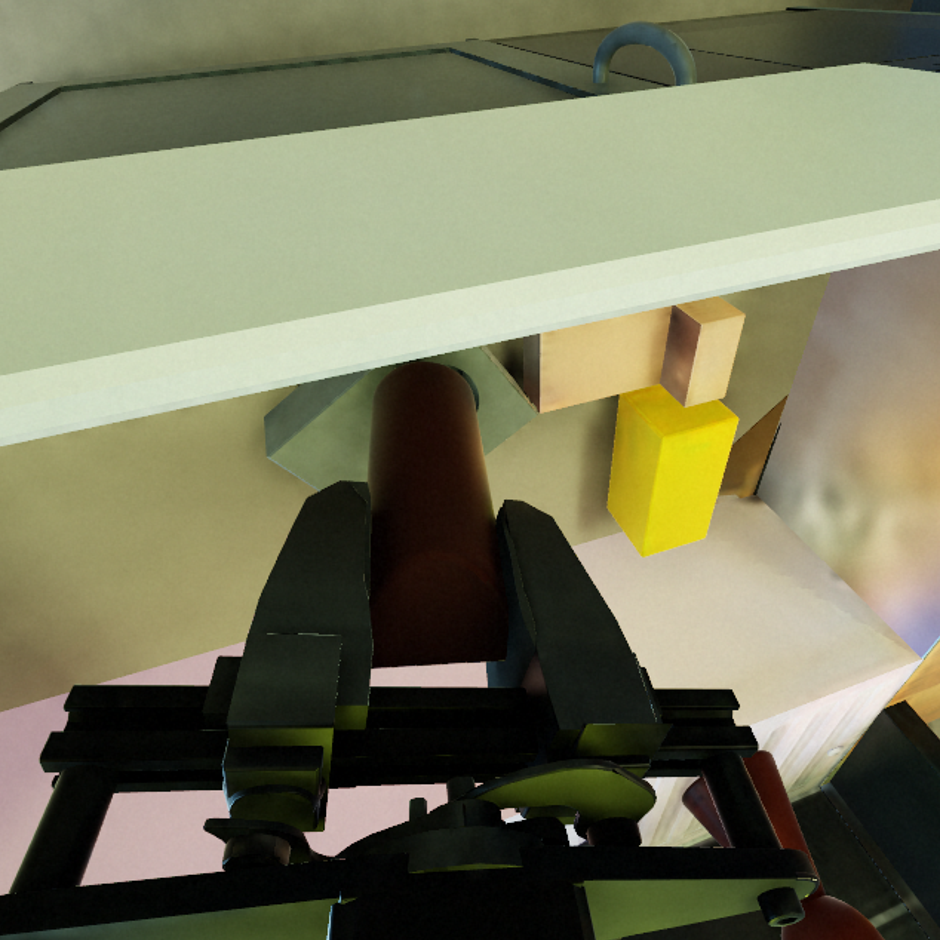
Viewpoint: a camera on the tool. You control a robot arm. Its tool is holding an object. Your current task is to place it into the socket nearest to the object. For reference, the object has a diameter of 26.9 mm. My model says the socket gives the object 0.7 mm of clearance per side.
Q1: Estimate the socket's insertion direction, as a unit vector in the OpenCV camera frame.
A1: [-0.31, -0.61, 0.73]
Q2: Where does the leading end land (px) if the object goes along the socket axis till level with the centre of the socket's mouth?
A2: (418, 393)
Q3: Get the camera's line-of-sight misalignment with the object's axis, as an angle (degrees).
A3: 34.1°
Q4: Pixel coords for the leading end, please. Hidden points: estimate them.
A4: (423, 404)
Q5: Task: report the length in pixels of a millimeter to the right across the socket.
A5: 3.6
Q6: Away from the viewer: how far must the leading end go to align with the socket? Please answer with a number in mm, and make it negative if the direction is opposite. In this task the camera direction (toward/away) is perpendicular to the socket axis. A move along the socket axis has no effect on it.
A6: +7
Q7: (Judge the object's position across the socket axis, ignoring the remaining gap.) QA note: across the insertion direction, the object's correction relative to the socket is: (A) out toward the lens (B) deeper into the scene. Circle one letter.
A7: B
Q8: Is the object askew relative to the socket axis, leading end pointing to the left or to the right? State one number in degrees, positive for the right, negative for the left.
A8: +11.4
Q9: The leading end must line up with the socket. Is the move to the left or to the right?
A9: Right
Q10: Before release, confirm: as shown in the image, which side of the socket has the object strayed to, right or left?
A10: Left
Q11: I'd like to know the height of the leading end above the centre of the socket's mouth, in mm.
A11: 6 mm
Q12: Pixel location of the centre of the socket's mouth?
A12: (431, 408)
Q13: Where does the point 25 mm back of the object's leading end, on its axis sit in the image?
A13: (427, 465)
